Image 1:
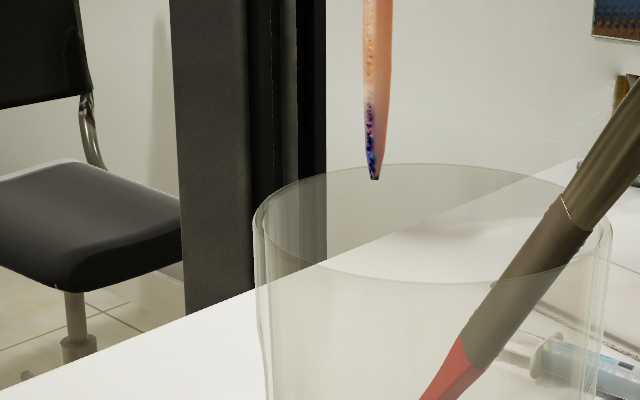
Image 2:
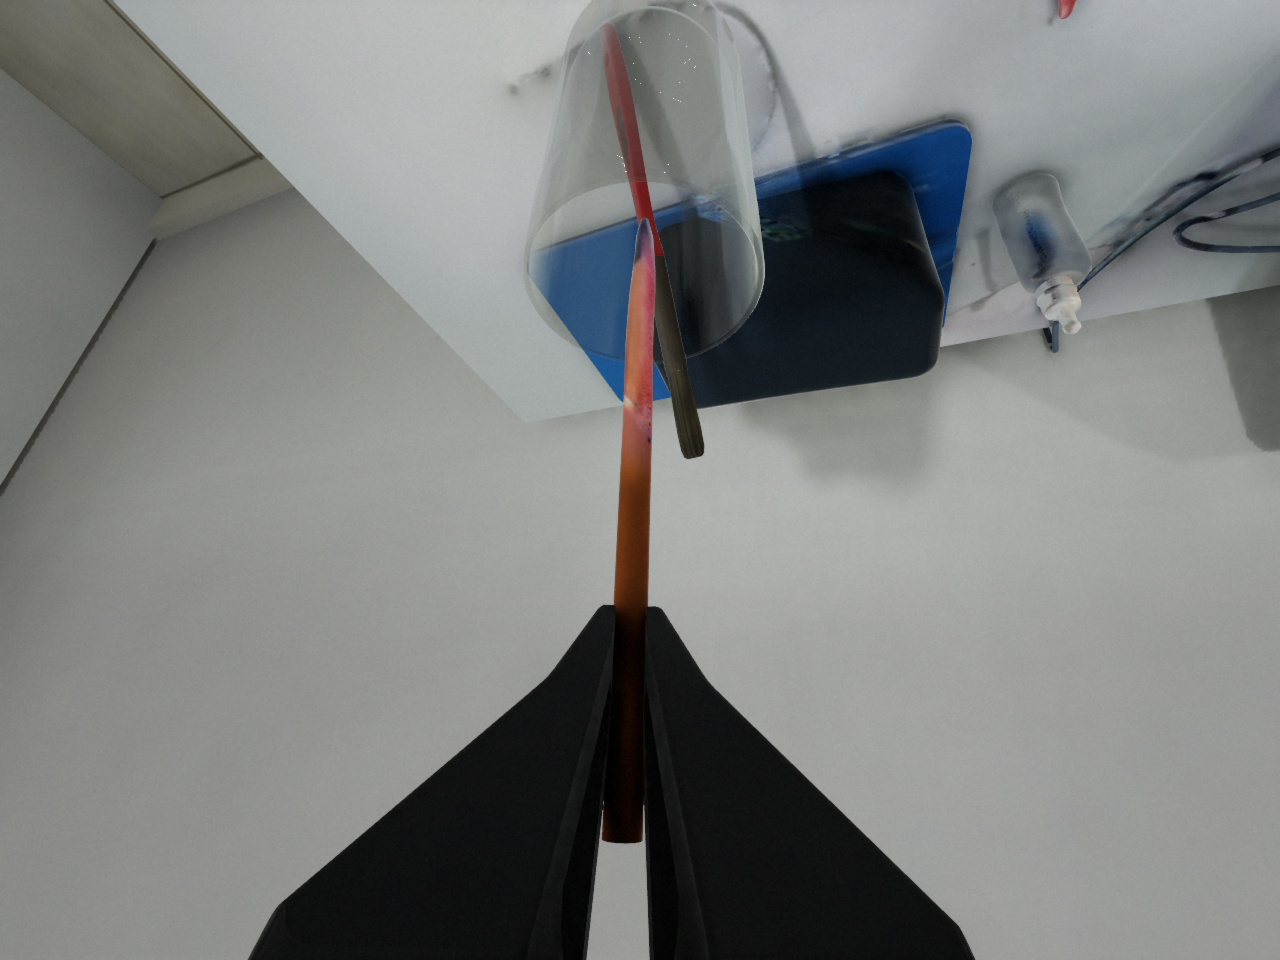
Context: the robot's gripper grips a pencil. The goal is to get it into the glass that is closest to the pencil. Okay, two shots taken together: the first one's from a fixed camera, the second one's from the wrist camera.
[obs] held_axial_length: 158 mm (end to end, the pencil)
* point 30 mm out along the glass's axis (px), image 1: x=433, y=89
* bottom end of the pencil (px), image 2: x=644, y=219
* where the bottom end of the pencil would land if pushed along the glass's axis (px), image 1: x=374, y=181
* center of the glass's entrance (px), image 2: x=642, y=288
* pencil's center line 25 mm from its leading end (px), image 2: x=642, y=281
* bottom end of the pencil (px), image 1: x=374, y=180
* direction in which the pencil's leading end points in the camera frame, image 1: [0.00, 0.94, 0.35]
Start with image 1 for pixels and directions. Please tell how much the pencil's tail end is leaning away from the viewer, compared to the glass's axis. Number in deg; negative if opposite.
-1
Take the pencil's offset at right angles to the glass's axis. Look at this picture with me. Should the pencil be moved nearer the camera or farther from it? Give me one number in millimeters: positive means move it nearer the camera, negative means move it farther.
+24.0 mm
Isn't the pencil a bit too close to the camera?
No
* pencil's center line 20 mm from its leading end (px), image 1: x=376, y=105
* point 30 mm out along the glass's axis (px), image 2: x=640, y=357
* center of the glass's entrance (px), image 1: x=430, y=214
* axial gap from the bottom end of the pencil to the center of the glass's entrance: 0.3 mm
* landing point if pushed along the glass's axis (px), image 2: x=644, y=218
